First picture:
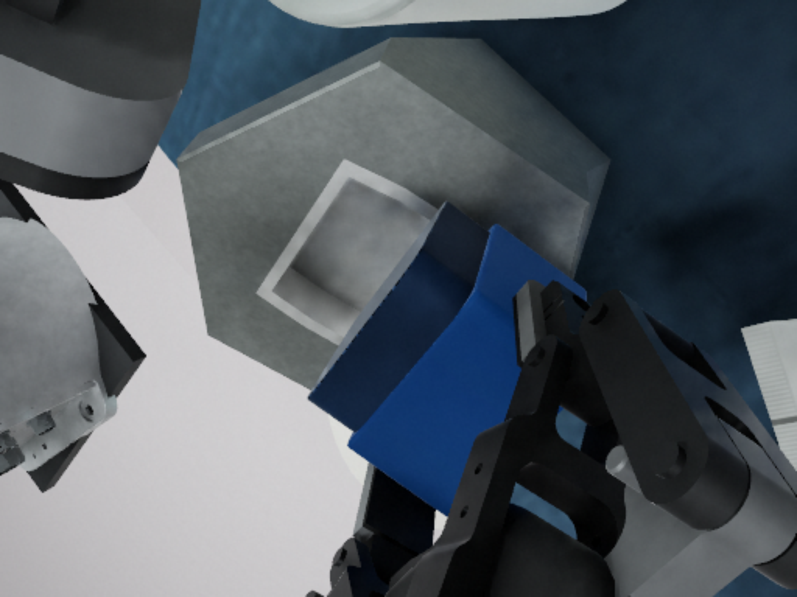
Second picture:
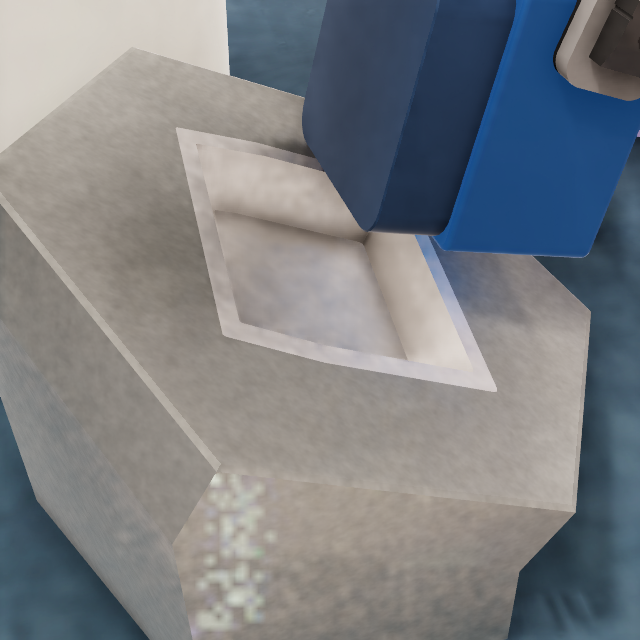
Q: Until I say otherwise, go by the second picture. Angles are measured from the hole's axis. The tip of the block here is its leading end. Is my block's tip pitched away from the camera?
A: No.
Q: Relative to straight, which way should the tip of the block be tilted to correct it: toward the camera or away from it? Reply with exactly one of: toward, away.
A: away
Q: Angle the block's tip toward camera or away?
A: away
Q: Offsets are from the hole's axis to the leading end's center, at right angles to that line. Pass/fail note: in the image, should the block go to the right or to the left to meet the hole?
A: To the left
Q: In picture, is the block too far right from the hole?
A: Yes
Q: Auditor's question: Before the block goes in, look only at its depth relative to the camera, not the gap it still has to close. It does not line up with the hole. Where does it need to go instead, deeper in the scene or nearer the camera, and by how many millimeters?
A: Nearer the camera, 31 mm
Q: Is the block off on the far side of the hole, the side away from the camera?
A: Yes
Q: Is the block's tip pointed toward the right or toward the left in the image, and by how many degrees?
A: Toward the right, 14°
